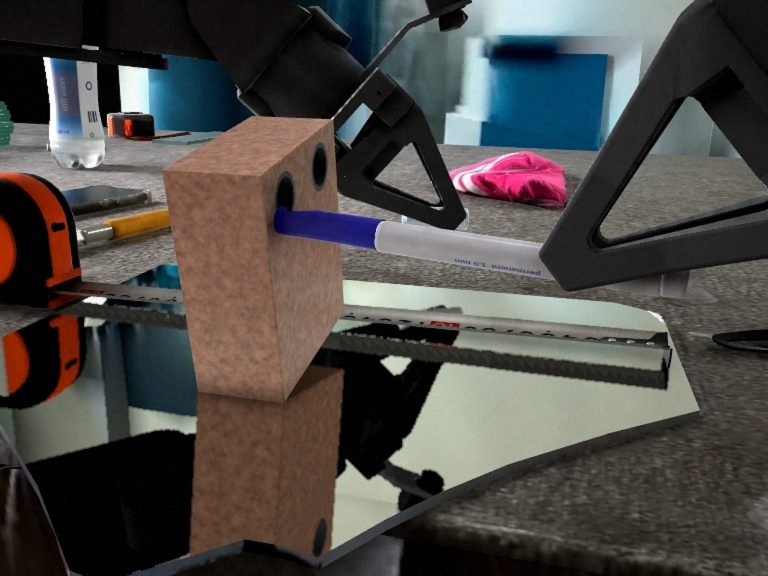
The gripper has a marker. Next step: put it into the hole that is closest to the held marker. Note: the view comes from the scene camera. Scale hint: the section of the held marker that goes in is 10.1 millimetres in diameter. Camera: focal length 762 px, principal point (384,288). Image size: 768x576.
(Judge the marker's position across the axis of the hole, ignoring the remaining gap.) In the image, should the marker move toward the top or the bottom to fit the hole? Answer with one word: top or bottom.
top
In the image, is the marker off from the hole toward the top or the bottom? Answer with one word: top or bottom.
bottom
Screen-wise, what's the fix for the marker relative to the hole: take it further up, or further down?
Take it further up on the screen.
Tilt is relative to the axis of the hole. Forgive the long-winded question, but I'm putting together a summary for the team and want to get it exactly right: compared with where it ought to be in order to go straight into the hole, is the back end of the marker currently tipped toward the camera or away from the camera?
Toward
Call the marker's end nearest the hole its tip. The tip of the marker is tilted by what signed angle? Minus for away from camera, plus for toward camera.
-8°
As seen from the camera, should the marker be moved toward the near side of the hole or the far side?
far
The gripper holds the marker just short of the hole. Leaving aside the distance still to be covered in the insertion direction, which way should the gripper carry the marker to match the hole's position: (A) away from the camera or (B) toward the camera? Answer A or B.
A
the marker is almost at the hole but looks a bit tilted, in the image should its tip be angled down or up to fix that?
its tip should be angled down.
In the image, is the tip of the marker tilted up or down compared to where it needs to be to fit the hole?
up
